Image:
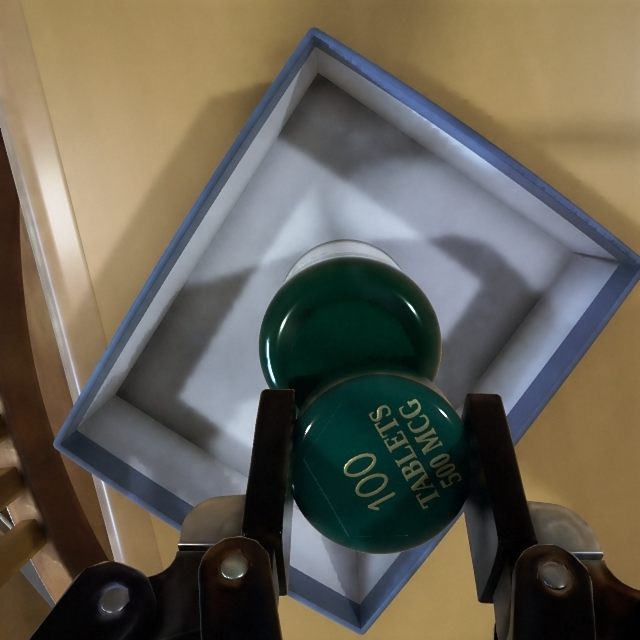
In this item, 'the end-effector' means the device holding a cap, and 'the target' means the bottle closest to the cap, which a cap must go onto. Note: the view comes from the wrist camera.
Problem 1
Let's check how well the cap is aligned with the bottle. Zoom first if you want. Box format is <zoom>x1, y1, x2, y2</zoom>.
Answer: <zoom>210, 240, 600, 630</zoom>
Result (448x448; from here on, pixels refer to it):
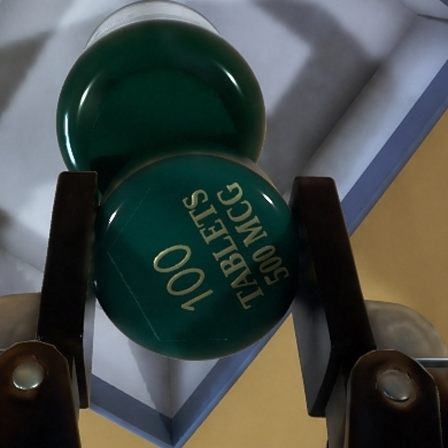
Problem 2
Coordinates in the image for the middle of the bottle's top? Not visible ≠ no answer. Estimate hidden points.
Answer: (163, 154)
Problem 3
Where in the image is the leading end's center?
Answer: (190, 232)
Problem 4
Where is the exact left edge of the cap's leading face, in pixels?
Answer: (96, 244)
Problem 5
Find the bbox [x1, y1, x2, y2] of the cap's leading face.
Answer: [96, 139, 285, 322]
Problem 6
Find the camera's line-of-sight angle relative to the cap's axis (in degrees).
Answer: 18°
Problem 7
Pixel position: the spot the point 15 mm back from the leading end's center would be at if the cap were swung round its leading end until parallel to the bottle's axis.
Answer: (195, 262)
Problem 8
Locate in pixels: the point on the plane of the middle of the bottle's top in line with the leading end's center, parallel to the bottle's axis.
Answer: (190, 230)
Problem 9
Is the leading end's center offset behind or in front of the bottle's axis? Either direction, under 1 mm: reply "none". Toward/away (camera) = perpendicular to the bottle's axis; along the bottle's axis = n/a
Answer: Behind
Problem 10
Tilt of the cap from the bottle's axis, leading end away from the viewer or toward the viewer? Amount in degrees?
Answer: Away, 4°
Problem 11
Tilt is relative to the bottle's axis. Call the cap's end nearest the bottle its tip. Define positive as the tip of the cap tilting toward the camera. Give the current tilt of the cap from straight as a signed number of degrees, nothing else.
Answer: -4
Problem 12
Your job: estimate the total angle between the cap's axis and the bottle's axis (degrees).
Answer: 4°
